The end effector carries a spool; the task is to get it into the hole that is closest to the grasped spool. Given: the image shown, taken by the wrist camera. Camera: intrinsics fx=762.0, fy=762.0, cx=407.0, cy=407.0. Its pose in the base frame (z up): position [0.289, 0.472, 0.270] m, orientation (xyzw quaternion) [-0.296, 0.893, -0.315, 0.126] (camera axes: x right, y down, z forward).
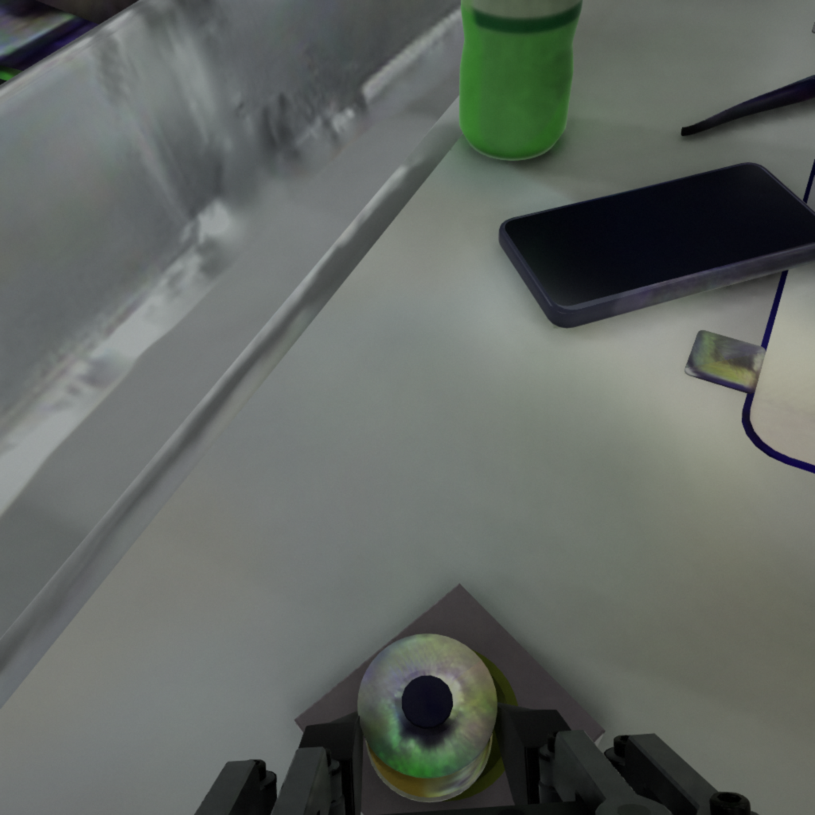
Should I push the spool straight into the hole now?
No. Shift the spool 4.6 mm to the right and 8.1 mm away from the viewer. Then push it straight in.
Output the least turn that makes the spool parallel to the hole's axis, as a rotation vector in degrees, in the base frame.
[0, 0, 0]
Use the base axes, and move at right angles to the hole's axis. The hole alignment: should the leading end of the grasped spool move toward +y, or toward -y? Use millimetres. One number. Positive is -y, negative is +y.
9.2
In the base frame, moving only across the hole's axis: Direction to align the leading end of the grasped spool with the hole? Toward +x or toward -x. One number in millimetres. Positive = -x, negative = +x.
-1.4
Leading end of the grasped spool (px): (428, 732)
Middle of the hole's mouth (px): (443, 717)
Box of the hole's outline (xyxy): [376, 652, 509, 789]
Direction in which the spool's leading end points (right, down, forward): [0.04, 0.63, 0.77]
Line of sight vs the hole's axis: 17.4°
